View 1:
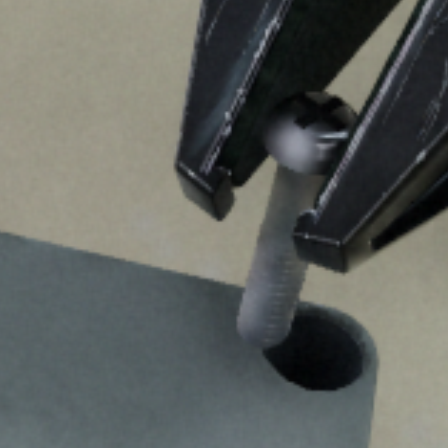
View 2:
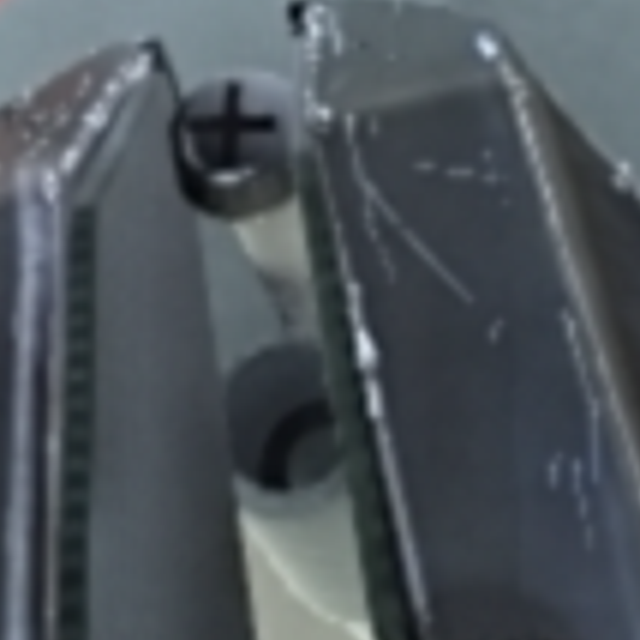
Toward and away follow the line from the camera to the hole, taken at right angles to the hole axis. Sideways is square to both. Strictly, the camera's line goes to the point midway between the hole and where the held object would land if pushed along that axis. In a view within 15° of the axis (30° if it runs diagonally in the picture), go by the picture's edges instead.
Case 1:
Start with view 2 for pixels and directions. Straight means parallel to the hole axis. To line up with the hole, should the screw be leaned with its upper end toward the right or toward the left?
Its upper end should be leaned toward the left.
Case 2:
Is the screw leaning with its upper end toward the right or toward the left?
Its upper end is leaning toward the right.
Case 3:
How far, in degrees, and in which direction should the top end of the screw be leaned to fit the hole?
4° to the left
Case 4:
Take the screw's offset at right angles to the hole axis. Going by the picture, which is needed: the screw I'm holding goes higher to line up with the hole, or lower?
lower
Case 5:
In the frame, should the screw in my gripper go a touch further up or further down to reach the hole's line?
down
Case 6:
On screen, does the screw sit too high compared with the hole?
Yes
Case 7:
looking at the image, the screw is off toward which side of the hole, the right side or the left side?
the right side
